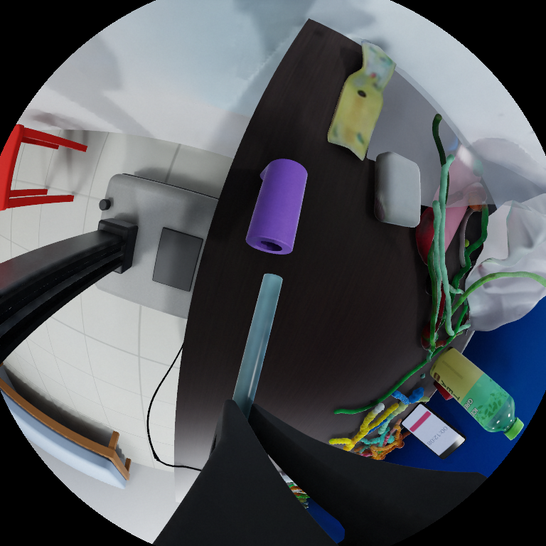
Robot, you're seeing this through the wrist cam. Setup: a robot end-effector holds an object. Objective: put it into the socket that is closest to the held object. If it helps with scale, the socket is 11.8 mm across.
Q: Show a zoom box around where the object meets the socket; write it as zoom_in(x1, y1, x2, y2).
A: zoom_in(220, 210, 380, 370)
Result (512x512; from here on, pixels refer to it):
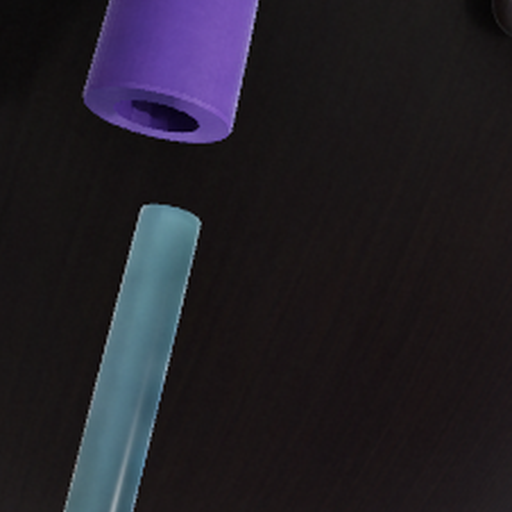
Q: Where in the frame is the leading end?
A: (170, 216)
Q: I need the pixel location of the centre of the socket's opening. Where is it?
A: (156, 117)
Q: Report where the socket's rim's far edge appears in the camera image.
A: (154, 129)
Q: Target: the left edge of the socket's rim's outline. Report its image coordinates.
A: (112, 107)
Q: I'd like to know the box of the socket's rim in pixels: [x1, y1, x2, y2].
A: [112, 100, 200, 132]
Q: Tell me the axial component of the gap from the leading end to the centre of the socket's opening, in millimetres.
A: 12.7 mm
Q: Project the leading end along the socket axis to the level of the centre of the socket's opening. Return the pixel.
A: (192, 121)
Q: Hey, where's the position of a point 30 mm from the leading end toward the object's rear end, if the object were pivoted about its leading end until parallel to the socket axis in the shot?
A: (117, 451)
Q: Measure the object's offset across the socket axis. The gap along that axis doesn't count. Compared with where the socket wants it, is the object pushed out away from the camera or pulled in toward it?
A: Pulled in
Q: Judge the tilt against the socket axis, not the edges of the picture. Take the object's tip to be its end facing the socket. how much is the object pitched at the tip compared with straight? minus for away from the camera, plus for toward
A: -9°
